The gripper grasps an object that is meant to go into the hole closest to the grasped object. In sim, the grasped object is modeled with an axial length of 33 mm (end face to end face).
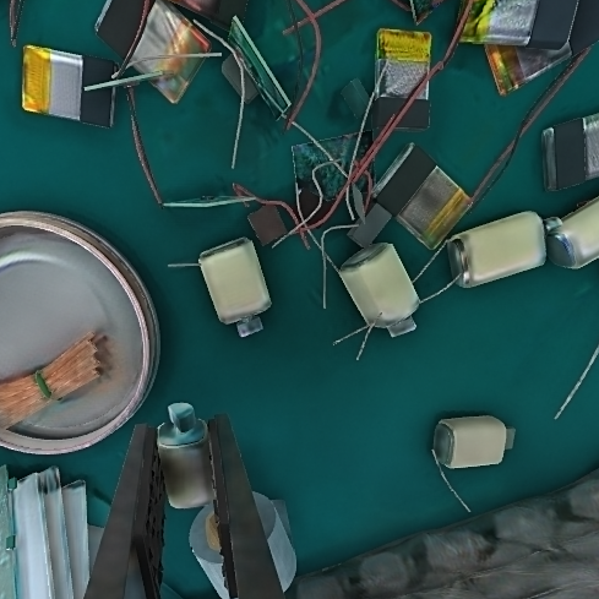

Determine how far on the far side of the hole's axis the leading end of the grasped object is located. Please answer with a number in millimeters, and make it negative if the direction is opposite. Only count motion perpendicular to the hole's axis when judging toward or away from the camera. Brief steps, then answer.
Leading end at [192, 495], hole at [231, 524]
Gap along the axis ≈ 21.6 mm
Pushed straight in, it lands at [216, 537]
Its miss has a component of 3.8 px nearer to the camera
Scale that way ≈ 2.07 px/mm
Offset = 3.8 / 2.07 = 1.8 mm
So: -1.8

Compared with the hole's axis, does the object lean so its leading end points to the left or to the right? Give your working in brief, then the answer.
Leading end at [192, 495]
30 mm back along its center line: [179, 418]
If it were straight, that would be at [154, 425]
The difference has a component of 25.8 px to the right
At about 3.43 px/mm, that's 25.8 / 3.43 = 7.5 mm
Its back end leans asin(7.5 / 30) = 14° that way, so its leading end points to the left
So: left

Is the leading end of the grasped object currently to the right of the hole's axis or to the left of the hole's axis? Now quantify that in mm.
left, 7.0 mm
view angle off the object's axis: 49 degrees
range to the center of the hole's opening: 17.8 cm
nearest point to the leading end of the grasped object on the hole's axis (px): [209, 481]
